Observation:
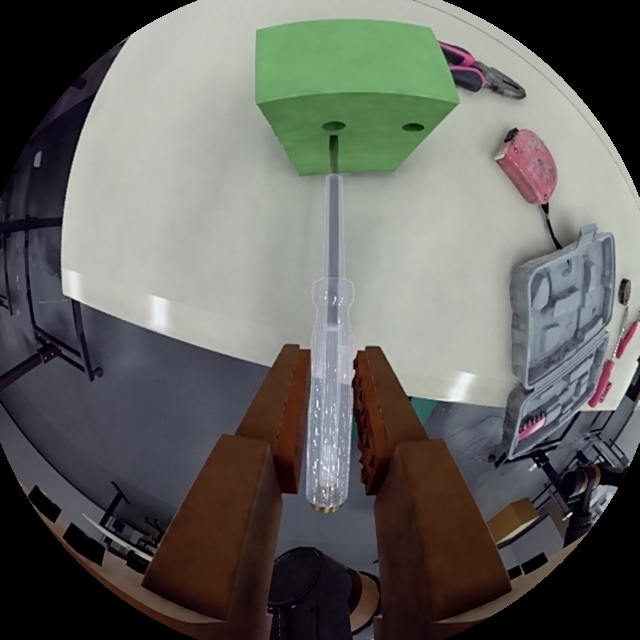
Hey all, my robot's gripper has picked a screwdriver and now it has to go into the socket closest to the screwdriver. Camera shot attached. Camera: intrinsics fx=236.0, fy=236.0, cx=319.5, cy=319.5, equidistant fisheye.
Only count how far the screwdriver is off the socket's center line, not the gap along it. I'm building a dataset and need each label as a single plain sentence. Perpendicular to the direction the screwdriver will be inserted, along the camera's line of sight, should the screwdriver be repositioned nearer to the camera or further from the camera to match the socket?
It should be repositioned nearer to the camera.
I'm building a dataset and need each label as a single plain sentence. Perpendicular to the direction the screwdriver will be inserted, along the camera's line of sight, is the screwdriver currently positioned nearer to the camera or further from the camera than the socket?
It is positioned further from the camera.
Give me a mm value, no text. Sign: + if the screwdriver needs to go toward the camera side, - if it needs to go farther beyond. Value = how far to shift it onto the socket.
5.0
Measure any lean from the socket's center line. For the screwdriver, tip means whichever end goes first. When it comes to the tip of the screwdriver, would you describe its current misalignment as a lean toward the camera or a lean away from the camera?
Away
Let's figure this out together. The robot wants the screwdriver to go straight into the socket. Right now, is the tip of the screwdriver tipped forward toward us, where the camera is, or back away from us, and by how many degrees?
Back away from us, 23 degrees.
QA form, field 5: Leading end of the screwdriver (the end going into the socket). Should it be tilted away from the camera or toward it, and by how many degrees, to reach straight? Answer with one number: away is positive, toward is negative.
-23°
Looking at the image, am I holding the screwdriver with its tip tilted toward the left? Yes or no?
No
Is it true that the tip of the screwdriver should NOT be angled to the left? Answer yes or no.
no
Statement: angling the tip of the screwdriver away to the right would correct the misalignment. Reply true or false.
false
